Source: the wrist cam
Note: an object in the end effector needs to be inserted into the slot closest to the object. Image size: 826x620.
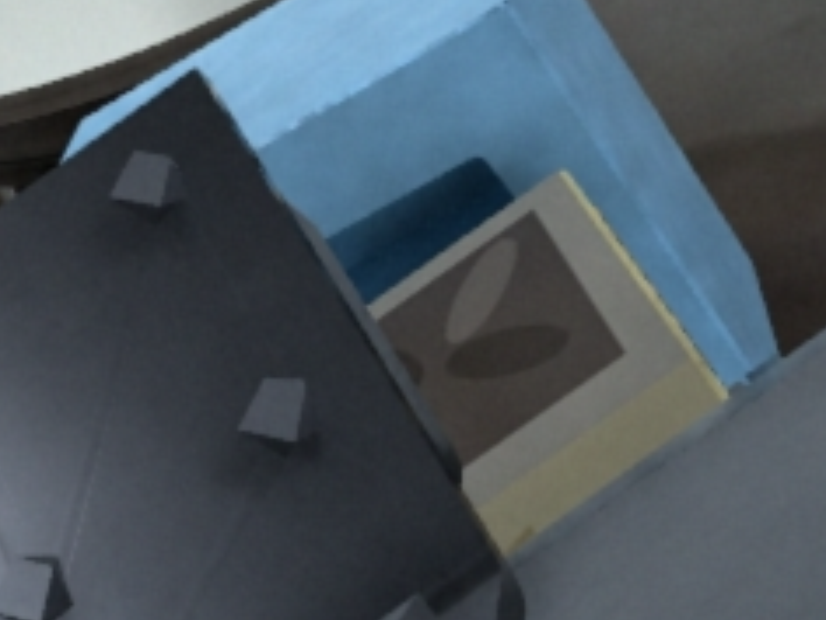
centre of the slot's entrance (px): [360, 298]
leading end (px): [438, 329]
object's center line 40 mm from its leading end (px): [508, 486]
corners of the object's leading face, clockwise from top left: [234, 396], [561, 163], [633, 265], [320, 487]
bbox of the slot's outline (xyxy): [161, 152, 562, 431]
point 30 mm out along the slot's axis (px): [347, 414]
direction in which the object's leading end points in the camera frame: [-0.26, -0.40, 0.88]
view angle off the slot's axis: 33.3°
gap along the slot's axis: 18.9 mm
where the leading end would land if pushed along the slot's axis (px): [440, 261]
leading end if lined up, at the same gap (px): [352, 368]
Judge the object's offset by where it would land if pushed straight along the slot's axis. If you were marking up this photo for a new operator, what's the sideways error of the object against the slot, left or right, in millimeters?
Right, 12.1 mm
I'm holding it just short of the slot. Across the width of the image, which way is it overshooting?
To the right.
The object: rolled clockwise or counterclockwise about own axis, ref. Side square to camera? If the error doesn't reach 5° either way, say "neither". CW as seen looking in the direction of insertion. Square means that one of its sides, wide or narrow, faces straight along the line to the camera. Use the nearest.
counterclockwise
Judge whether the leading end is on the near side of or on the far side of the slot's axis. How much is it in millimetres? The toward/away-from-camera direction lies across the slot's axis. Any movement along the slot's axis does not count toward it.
near side, 7.9 mm
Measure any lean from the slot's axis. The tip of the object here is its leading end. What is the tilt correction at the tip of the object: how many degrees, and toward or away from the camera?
5.5° toward the camera
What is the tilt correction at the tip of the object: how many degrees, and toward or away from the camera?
5.5° toward the camera
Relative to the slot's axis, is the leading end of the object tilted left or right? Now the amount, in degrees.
left, 13.3°
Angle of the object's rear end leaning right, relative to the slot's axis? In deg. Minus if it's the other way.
13.3
